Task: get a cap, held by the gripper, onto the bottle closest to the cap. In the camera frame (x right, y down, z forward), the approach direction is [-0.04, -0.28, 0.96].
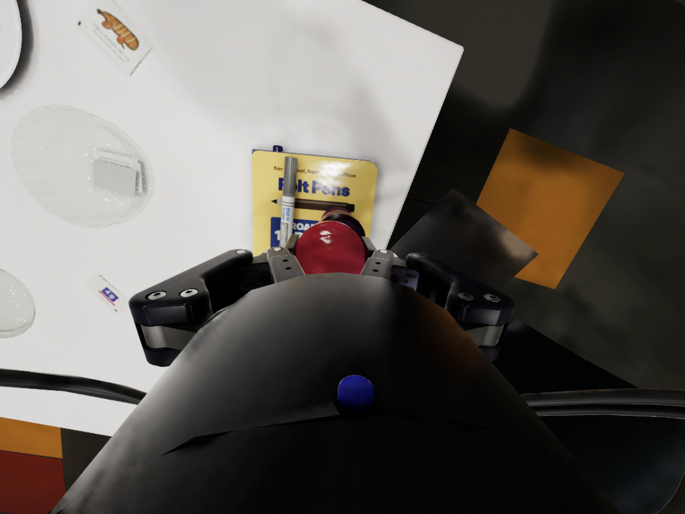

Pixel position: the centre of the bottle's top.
(340,242)
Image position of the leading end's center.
(330,253)
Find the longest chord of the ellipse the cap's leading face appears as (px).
65 px
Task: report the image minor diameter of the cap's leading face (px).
63 px
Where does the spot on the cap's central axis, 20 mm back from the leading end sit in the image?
(330,258)
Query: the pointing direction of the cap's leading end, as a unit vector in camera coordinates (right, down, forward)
[-0.06, -0.20, 0.98]
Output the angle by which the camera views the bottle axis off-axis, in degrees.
13°
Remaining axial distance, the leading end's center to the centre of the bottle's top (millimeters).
Can't tell exactly from nearly end-on: about 27 to 49 mm. A side view would settle it.
